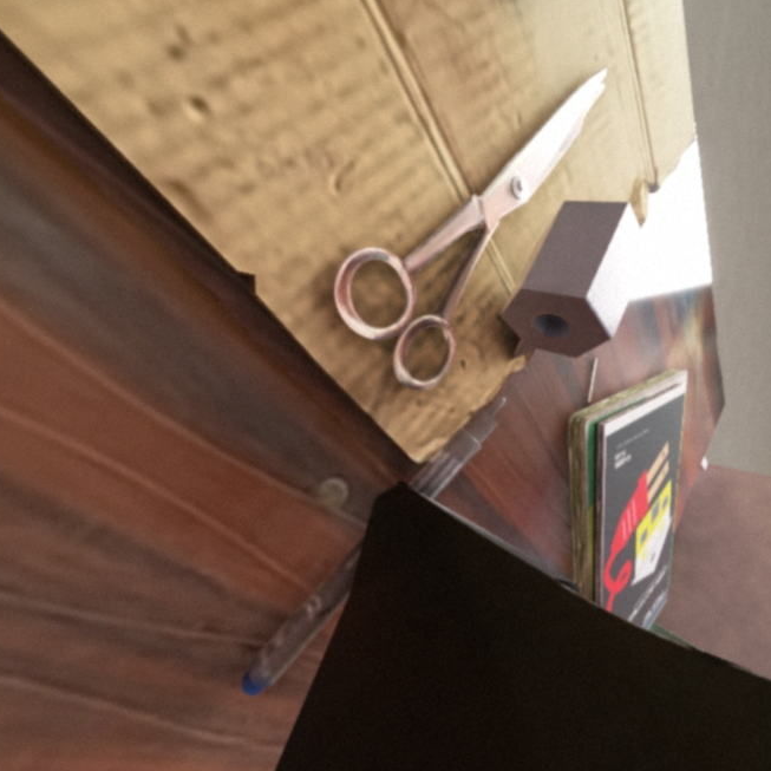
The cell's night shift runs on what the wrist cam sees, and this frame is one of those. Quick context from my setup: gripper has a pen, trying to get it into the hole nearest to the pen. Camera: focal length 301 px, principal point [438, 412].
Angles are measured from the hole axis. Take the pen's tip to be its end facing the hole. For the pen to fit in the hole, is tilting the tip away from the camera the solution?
Yes

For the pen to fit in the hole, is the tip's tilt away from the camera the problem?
No

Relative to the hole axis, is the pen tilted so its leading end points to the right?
yes

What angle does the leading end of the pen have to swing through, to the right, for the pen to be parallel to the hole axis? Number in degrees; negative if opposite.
-16

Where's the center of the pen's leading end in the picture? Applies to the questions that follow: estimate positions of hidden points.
[504, 398]

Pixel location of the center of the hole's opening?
[551, 326]

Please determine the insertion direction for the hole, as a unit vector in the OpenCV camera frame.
[0.45, -0.87, 0.19]

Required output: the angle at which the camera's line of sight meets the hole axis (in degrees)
57°

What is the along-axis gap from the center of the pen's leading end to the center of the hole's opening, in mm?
30 mm

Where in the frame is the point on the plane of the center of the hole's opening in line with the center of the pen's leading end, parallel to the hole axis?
[540, 321]
